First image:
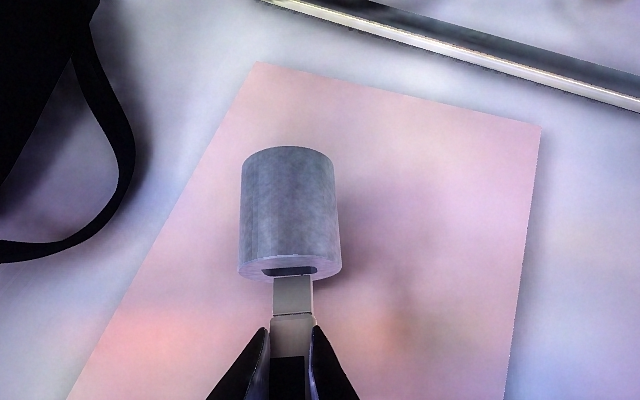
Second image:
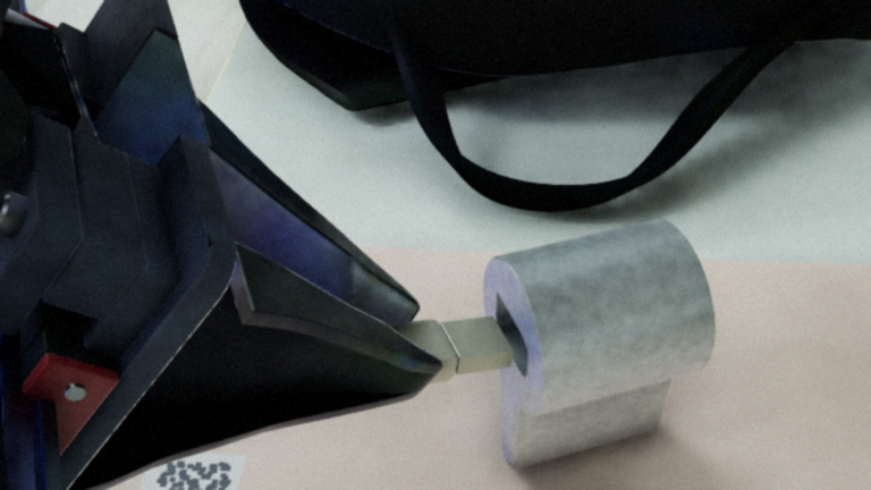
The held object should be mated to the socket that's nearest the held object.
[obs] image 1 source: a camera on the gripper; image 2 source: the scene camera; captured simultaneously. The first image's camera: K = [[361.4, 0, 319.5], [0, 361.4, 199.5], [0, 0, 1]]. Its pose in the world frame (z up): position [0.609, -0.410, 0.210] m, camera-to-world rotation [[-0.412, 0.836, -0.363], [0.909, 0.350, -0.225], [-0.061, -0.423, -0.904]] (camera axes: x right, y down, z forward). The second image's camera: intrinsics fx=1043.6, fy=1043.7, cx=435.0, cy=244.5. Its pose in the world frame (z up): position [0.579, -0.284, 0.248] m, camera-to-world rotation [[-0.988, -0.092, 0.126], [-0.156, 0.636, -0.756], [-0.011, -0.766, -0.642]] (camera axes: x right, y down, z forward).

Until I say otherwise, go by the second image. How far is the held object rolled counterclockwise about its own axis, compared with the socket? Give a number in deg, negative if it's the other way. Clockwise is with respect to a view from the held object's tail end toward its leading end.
4
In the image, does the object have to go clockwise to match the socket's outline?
Yes.
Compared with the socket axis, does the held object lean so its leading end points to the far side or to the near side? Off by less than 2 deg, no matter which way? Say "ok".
Far side
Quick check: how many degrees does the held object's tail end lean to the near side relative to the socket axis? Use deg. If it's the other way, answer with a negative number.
6
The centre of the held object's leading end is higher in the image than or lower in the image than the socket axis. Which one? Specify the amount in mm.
Lower, 0.4 mm
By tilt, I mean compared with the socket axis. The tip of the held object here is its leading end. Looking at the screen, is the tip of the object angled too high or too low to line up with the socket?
Too low
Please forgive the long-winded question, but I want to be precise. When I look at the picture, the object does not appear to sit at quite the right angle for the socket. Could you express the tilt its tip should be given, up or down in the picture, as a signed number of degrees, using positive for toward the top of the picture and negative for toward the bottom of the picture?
+6°
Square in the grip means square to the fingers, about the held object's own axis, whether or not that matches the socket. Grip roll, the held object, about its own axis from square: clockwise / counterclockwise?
Counterclockwise
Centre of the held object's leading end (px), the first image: [293, 278]
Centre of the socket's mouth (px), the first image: [290, 271]
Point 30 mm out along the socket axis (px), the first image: [292, 373]
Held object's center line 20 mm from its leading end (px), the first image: [293, 343]
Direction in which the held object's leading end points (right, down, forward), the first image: [-0.04, -0.83, 0.55]
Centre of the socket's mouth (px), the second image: [511, 336]
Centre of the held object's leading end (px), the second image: [502, 340]
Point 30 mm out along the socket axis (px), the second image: [371, 371]
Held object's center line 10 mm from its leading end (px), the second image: [456, 347]
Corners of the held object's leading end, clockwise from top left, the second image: [493, 314], [515, 350], [511, 368], [490, 332]
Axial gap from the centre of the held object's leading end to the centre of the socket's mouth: 2.3 mm
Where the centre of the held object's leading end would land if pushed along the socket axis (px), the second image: [513, 338]
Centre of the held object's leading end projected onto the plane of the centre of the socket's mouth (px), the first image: [292, 271]
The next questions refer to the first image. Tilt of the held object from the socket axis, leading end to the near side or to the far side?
Far side
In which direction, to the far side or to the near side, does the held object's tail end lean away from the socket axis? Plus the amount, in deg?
Near side, 8 deg
